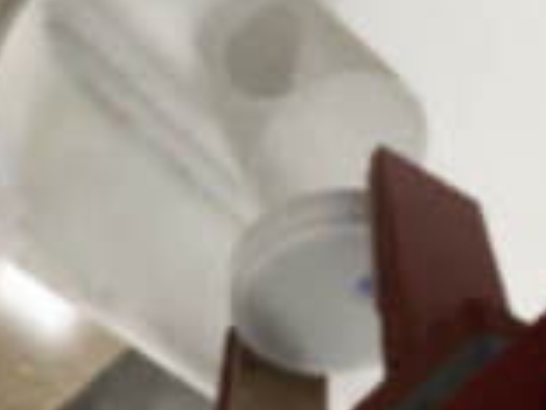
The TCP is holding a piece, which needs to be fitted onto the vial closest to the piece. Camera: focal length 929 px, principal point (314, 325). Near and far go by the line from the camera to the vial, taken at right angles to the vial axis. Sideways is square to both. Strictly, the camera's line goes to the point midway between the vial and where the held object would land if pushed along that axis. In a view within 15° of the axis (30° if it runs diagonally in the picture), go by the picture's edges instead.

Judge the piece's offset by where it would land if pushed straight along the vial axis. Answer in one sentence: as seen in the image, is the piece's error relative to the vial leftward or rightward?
Its error is leftward.
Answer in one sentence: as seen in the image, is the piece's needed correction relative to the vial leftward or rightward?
Its needed correction is rightward.
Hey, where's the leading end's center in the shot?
(336, 273)
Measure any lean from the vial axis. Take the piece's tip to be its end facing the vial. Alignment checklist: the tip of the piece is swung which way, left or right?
right
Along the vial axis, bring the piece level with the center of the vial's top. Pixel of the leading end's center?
(305, 225)
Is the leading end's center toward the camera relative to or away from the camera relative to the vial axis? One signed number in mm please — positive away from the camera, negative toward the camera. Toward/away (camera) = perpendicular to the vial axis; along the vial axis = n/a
8.6
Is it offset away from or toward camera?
Away
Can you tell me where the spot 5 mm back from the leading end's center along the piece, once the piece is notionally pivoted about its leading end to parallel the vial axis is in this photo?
(345, 288)
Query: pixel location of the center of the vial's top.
(343, 161)
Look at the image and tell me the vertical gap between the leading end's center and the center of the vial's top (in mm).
17.4
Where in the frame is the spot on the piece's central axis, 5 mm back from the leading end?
(338, 290)
